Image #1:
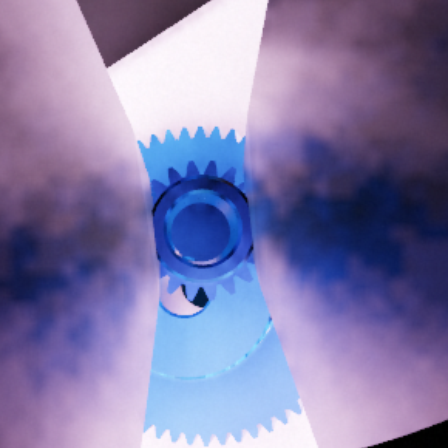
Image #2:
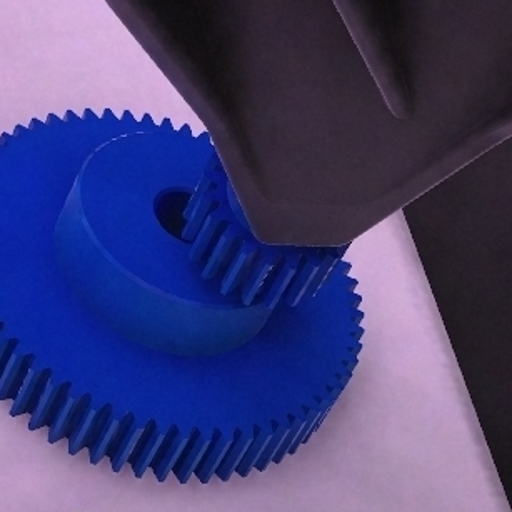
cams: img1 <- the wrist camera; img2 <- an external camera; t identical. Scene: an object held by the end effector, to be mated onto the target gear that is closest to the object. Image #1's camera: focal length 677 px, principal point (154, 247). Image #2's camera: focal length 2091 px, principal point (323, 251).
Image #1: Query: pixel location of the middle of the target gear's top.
(183, 287)

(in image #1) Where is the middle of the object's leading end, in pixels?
(200, 232)

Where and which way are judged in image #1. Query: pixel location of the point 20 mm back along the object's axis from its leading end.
(202, 229)

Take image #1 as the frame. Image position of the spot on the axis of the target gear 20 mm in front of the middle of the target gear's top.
(154, 292)

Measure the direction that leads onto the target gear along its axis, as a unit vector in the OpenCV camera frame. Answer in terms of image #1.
[0.26, 0.02, 0.97]

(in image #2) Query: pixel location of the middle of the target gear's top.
(190, 215)

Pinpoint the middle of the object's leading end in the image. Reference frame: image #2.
(259, 239)

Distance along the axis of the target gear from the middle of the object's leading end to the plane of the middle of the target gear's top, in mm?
5 mm

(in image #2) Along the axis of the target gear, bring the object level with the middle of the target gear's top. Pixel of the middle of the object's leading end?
(245, 263)

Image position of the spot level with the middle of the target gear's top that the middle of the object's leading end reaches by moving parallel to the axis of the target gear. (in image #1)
(206, 233)

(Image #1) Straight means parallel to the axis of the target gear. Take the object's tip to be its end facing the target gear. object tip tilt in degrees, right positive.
-12

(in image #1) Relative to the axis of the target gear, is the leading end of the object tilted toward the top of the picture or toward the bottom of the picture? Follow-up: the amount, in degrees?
up, 1 degree

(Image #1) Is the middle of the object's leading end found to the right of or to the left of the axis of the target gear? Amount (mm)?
right, 4 mm

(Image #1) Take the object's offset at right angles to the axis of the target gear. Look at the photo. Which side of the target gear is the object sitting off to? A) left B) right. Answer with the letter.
B

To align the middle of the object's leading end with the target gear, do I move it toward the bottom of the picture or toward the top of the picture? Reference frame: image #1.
down
